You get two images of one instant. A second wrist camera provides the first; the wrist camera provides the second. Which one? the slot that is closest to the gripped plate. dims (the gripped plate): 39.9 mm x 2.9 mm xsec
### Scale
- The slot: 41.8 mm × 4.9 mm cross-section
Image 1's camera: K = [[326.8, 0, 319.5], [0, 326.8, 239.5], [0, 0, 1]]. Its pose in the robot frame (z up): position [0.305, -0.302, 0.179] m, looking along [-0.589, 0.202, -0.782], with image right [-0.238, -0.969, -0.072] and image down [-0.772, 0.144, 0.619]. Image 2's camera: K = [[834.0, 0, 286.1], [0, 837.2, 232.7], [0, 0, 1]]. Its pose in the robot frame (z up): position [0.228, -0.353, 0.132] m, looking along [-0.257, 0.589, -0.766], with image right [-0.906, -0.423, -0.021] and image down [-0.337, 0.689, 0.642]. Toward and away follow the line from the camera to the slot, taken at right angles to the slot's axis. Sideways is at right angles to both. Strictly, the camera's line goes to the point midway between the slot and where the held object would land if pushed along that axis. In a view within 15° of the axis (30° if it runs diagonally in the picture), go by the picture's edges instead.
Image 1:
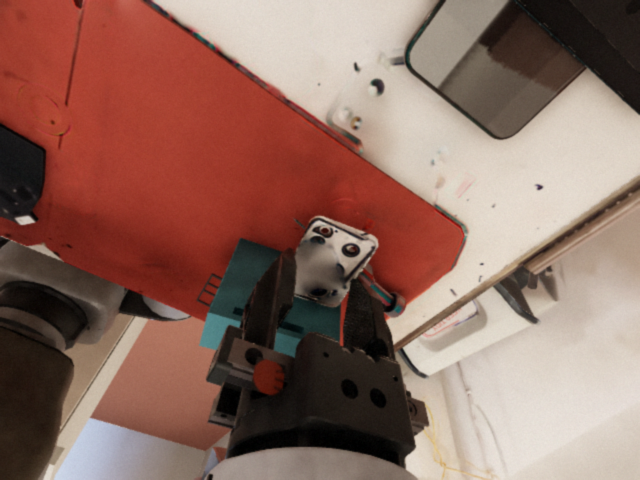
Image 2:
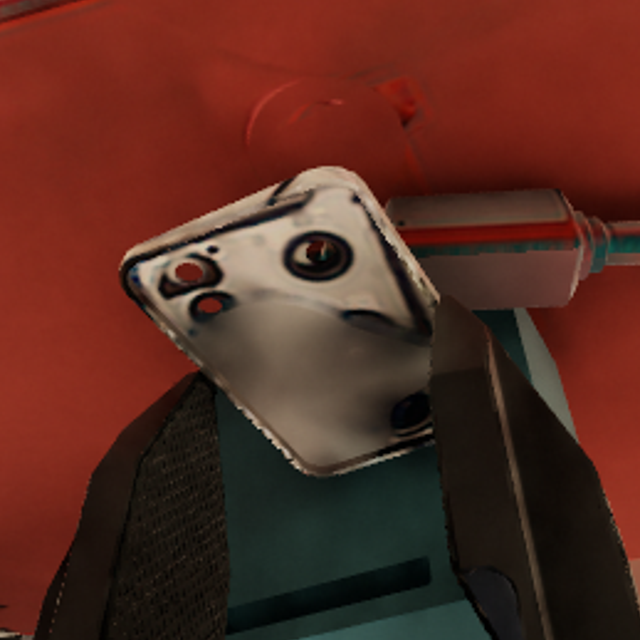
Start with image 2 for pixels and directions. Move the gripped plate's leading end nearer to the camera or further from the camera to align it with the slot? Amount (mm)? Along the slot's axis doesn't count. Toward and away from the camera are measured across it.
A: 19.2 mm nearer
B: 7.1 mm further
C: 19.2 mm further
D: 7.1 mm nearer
D
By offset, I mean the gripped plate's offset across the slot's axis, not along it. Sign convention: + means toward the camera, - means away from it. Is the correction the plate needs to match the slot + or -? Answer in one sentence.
The correction is +.
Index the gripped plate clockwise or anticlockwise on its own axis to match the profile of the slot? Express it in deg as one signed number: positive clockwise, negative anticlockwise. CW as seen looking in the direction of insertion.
1
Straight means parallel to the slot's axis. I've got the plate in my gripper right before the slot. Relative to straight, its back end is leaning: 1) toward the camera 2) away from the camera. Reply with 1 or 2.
1
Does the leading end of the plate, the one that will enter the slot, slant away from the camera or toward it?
away
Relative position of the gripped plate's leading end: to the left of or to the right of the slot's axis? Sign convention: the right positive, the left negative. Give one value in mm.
29.4
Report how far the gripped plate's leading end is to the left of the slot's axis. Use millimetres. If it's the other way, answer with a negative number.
-29.4
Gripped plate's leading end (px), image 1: (307, 298)
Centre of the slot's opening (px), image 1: (269, 320)
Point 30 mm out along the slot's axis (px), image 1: (284, 287)
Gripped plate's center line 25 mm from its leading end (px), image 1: (322, 273)
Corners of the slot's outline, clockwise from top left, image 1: (234, 306), (304, 327), (303, 334), (232, 313)
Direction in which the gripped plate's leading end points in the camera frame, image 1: [-0.37, 0.70, 0.62]
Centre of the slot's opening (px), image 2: (316, 598)
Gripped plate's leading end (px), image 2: (408, 446)
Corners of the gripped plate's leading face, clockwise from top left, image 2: (320, 468), (501, 409), (504, 422), (321, 481)
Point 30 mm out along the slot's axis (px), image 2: (219, 511)
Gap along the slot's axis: 1.7 mm
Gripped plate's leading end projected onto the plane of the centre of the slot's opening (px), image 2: (412, 451)
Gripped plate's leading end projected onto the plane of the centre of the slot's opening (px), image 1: (306, 300)
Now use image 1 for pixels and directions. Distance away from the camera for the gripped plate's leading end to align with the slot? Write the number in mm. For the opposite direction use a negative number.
-26.6
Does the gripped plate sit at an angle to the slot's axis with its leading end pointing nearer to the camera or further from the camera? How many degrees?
1° further
